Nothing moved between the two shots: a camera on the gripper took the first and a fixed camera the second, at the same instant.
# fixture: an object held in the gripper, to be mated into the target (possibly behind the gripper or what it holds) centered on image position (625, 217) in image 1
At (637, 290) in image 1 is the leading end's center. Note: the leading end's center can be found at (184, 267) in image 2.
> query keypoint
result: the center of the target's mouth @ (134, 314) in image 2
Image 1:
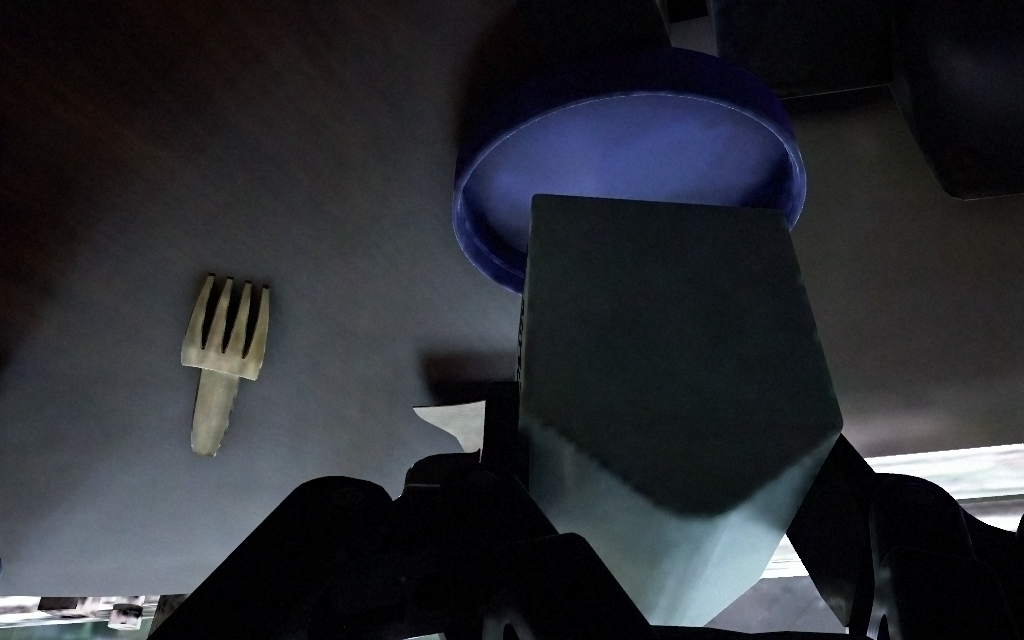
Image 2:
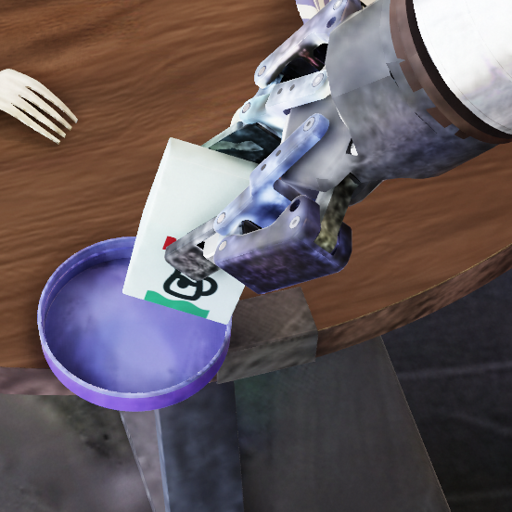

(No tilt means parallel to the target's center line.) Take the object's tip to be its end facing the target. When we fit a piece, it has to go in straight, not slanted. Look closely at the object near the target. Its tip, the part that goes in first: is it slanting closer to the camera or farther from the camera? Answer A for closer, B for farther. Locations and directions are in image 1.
B
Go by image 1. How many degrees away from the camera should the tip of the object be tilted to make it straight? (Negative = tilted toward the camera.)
-13°
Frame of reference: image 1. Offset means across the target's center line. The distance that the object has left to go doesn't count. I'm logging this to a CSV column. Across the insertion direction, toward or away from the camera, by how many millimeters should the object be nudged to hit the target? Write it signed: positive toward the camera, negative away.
-23.7
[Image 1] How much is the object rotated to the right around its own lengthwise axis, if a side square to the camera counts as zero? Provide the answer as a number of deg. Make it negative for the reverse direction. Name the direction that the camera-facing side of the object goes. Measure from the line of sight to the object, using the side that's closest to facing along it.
13
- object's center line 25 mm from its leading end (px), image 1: (645, 376)
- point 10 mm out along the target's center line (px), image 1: (628, 247)
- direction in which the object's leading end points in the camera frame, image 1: [0.03, -0.72, 0.70]
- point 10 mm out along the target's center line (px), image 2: (134, 302)
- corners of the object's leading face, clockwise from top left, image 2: (143, 210), (245, 241), (227, 325), (121, 294)
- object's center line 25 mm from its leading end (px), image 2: (197, 235)
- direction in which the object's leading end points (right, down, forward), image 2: [-0.19, 0.53, 0.83]
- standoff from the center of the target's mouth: 39.0 mm
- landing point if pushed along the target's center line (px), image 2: (183, 315)
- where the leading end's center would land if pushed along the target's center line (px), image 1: (625, 157)
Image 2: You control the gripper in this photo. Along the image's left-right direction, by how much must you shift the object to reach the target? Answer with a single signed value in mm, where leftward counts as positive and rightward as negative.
+23.7 mm
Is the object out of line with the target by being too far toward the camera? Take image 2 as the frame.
Yes
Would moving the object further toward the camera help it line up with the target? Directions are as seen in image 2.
No
